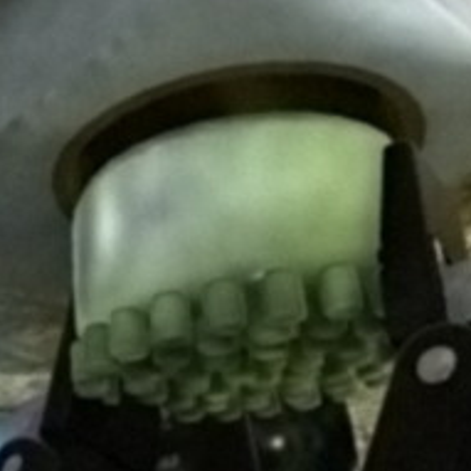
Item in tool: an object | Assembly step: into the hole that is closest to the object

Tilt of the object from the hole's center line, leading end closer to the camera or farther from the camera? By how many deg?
0°
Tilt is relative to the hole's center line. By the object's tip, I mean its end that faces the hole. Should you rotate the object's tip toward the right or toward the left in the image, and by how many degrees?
Toward the left, 2°
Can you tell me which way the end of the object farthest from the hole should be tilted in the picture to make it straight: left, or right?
Right
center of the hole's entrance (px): [243, 178]
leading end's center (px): [244, 196]
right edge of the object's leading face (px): [402, 166]
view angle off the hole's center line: 61°
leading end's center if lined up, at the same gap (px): [245, 189]
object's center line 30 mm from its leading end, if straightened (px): [276, 351]
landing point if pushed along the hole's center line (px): [242, 185]
